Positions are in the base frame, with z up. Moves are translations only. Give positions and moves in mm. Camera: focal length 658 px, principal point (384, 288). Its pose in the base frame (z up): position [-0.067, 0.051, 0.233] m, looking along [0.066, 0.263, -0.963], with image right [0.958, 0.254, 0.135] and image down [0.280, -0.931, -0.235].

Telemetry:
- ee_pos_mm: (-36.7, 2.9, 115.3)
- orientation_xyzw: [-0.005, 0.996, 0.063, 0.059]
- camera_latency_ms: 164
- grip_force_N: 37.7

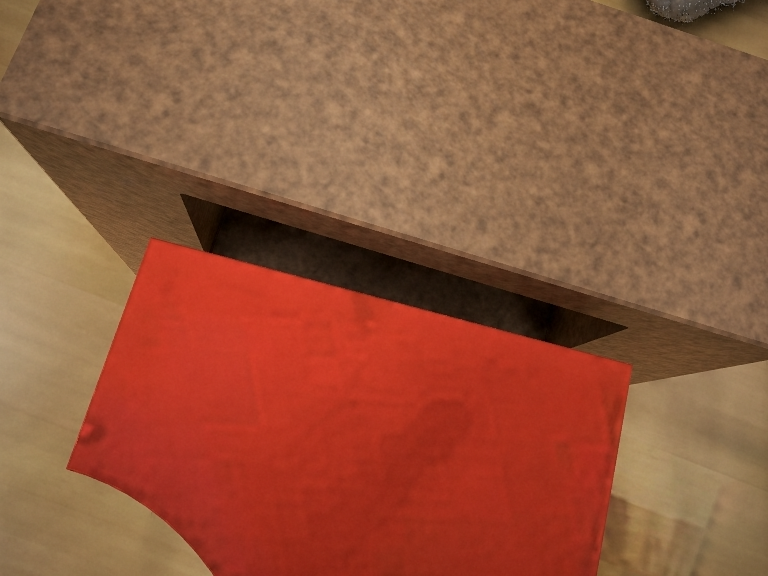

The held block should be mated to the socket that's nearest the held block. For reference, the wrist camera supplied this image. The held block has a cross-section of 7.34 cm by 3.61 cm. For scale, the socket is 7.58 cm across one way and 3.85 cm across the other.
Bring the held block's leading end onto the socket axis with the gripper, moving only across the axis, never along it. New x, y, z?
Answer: (-36.3, 2.9, 106.9)

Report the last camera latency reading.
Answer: 164 ms
